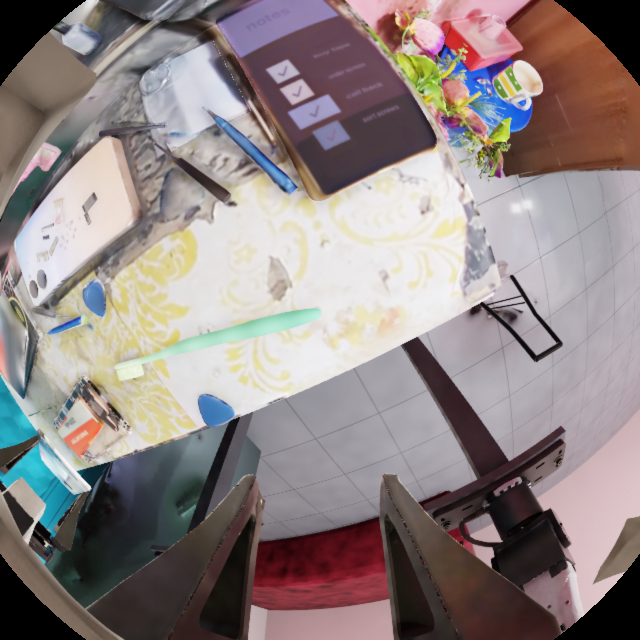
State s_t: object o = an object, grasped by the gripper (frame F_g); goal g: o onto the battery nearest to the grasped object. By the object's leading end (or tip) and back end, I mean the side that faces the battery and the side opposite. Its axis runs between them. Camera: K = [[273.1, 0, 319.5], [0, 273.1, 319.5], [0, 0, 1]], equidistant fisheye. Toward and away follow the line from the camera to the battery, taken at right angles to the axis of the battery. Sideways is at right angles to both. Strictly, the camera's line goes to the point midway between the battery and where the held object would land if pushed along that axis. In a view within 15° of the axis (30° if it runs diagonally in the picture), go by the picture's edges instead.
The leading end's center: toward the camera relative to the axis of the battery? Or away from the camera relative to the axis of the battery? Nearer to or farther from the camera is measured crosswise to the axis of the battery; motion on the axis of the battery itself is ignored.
Away

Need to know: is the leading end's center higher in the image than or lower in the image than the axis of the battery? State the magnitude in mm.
Lower, 10.0 mm

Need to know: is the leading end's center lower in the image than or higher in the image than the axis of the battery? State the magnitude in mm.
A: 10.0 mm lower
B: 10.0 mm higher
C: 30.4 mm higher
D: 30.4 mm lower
A

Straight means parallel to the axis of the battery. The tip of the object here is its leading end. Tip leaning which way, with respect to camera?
Toward the camera.

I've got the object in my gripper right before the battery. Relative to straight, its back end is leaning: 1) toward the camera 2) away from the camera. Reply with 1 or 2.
2
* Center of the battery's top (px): x=78, y=432
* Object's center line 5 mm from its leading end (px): x=57, y=469
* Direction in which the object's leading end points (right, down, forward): [0.15, -0.37, 0.91]
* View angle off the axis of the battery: 66 degrees
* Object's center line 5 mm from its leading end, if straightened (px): x=57, y=469
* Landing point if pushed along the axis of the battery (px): x=77, y=445
